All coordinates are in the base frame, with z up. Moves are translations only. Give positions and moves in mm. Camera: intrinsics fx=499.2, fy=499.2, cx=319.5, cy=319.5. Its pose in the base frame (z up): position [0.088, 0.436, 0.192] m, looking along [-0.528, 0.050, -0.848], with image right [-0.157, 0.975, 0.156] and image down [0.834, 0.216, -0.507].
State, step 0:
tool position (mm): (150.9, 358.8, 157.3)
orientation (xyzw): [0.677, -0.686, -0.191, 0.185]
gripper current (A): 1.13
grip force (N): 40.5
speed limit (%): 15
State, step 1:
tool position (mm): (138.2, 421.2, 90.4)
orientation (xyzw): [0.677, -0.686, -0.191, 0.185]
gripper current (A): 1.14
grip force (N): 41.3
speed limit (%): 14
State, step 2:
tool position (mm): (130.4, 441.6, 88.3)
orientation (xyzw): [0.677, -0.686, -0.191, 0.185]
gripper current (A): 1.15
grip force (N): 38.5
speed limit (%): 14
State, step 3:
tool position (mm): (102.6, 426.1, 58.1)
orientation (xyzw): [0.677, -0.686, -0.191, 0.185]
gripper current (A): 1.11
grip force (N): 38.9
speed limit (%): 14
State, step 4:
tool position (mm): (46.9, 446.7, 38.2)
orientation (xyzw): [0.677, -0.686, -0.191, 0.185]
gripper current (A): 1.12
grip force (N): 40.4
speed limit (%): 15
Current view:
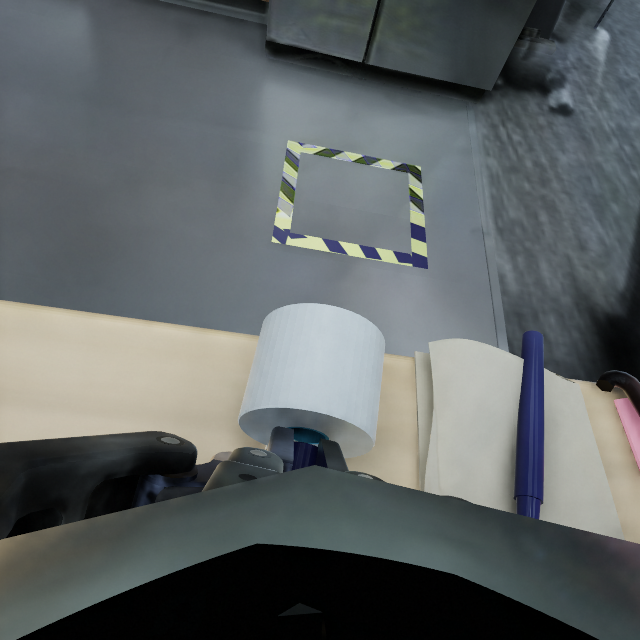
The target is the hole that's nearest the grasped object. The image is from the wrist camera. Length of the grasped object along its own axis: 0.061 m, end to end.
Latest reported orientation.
[0.677, -0.686, -0.191, 0.185]
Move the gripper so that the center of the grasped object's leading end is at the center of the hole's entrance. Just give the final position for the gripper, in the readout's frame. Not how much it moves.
(42.1, 446.9, 35.3)
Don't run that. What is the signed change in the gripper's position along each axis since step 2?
(-83.5, 5.1, -50.1)
